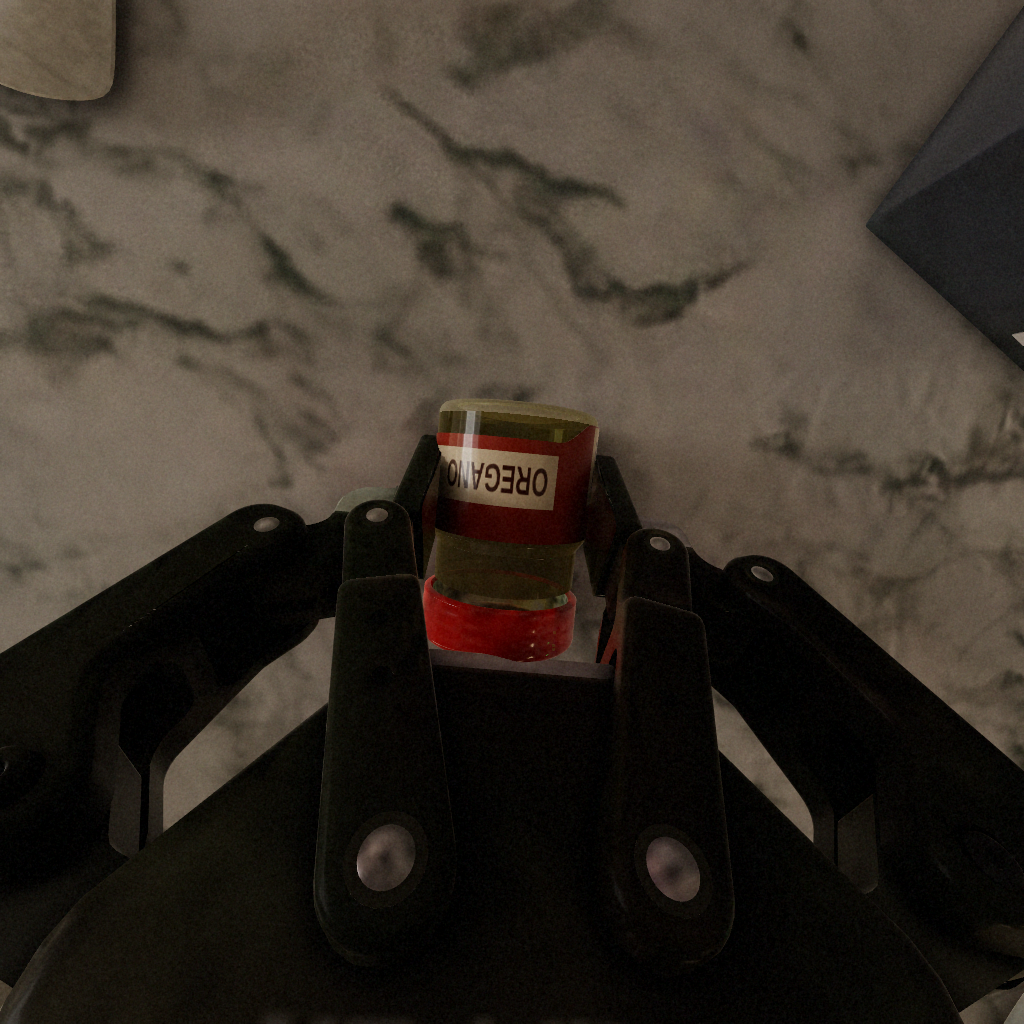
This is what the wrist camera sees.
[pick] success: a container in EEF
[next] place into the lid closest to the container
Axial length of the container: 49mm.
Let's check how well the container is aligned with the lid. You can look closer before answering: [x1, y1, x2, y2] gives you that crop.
[350, 370, 660, 680]
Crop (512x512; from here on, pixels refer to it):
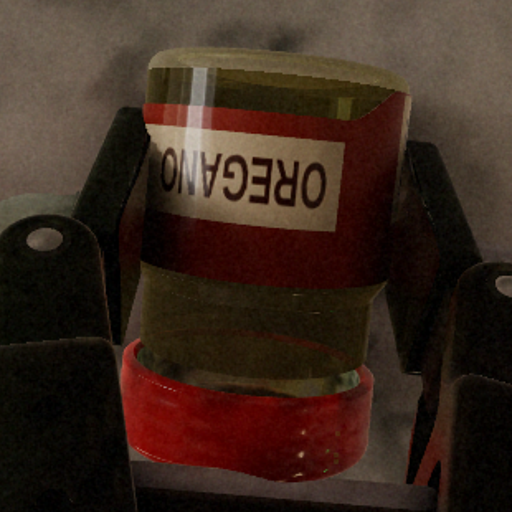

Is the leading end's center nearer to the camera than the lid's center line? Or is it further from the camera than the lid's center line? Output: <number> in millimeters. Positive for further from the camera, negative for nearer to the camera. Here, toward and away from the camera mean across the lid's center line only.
2.1

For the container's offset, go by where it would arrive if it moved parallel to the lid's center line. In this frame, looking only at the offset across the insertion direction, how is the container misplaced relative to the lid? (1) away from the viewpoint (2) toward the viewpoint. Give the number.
1

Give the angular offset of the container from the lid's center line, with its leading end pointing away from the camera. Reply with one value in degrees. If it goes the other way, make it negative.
1

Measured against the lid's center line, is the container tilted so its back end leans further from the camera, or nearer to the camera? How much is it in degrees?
1° nearer

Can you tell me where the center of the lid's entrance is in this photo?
(249, 358)

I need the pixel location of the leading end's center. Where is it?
(253, 342)

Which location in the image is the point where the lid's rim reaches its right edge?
(364, 371)

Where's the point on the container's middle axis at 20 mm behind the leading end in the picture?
(263, 231)

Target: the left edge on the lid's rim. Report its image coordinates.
(134, 346)

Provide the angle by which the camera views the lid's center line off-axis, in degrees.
74

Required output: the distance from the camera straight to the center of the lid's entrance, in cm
13.0 cm

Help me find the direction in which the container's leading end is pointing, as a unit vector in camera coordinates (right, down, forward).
[-0.09, 0.99, 0.13]

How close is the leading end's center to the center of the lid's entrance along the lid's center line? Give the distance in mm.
2.5 mm

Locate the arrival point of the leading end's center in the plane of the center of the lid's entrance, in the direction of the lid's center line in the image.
(252, 355)

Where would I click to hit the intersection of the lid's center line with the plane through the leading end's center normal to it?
(251, 344)
